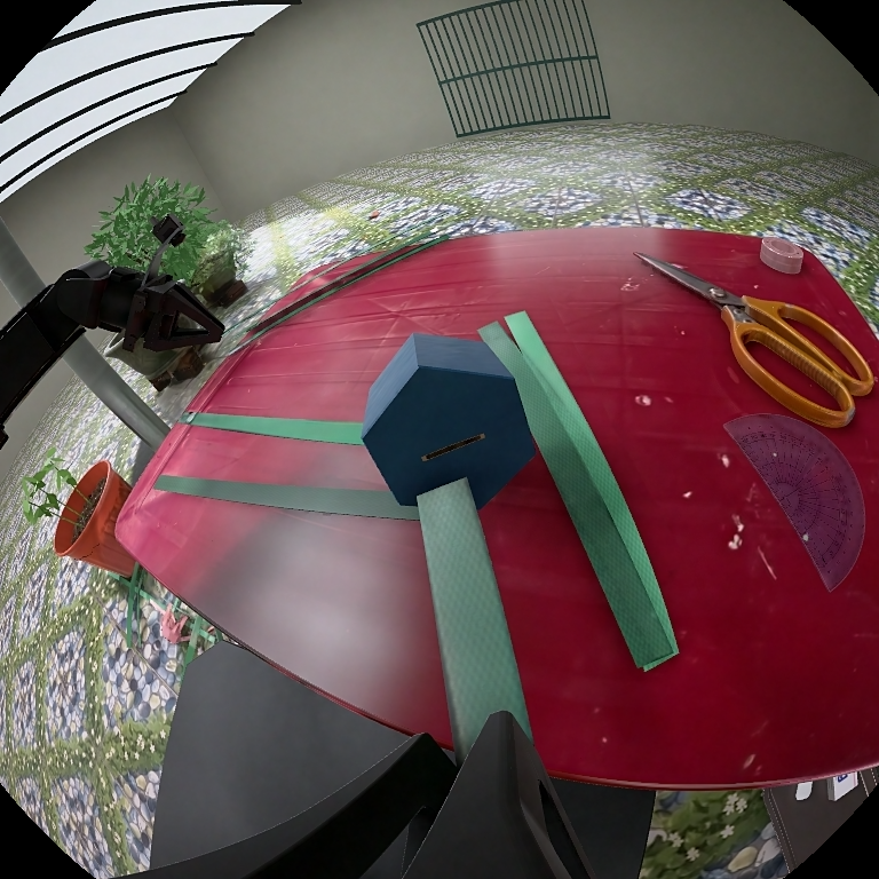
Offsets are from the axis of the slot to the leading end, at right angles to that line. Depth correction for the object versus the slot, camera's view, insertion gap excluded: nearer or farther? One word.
nearer
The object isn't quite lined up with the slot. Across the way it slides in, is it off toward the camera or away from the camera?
away
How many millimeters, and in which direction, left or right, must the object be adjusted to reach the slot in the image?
5.6 mm, right
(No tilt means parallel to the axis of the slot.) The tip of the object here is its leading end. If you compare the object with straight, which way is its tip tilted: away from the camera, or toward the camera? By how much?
Toward the camera, 12 degrees
